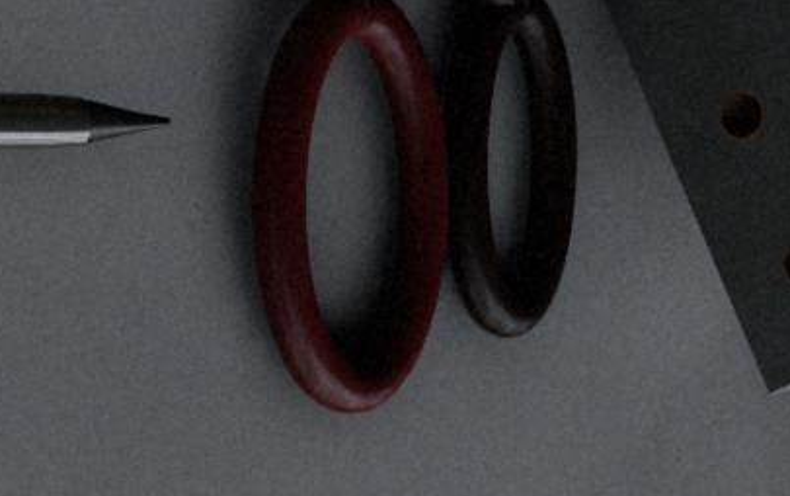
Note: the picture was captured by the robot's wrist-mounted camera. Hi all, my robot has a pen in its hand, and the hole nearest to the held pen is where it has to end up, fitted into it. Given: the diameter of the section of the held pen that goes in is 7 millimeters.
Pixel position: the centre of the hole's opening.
[741, 115]

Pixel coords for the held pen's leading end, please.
[170, 122]

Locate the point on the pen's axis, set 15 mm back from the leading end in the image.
[73, 121]

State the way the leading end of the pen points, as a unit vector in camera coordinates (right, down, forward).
[0.83, -0.06, 0.56]

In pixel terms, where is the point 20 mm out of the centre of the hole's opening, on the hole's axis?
[691, 116]

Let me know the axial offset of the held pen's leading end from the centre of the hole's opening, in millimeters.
157

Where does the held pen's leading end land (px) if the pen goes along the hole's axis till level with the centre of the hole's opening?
[726, 116]

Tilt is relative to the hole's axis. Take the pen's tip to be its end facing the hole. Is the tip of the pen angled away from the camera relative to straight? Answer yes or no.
no

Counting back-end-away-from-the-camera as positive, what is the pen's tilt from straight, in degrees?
13 degrees

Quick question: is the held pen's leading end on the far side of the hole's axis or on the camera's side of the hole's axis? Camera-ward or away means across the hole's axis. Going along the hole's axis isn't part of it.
Far side

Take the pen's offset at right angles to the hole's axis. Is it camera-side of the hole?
No.
